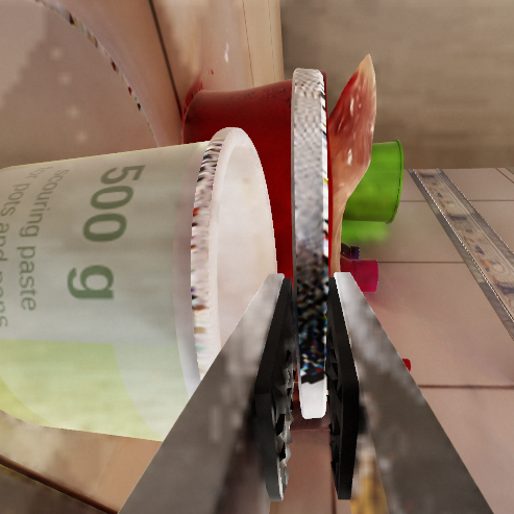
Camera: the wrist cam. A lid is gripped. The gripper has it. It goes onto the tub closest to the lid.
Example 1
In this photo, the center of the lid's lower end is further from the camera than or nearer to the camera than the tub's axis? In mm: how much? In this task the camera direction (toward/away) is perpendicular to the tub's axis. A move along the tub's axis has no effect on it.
Unclear from this view: somewhere between 4.0 mm nearer and 6.0 mm further. A closer look or another angle would help.
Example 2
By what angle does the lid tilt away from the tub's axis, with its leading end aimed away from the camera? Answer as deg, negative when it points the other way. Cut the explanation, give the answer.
0
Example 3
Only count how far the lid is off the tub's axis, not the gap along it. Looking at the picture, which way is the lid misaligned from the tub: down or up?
Up
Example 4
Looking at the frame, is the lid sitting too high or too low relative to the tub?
Too high
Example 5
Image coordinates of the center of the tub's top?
(262, 304)
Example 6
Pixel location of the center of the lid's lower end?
(302, 266)
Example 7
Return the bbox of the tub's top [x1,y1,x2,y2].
[212, 127, 279, 459]
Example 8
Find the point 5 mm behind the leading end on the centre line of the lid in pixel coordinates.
(314, 266)
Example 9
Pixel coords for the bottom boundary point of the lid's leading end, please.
(305, 406)
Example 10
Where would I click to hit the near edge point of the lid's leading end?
(292, 247)
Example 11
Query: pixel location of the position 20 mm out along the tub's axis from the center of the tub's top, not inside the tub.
(309, 304)
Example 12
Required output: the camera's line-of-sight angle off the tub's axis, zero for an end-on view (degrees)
80 degrees
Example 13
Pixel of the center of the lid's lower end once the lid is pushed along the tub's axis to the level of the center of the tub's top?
(263, 266)
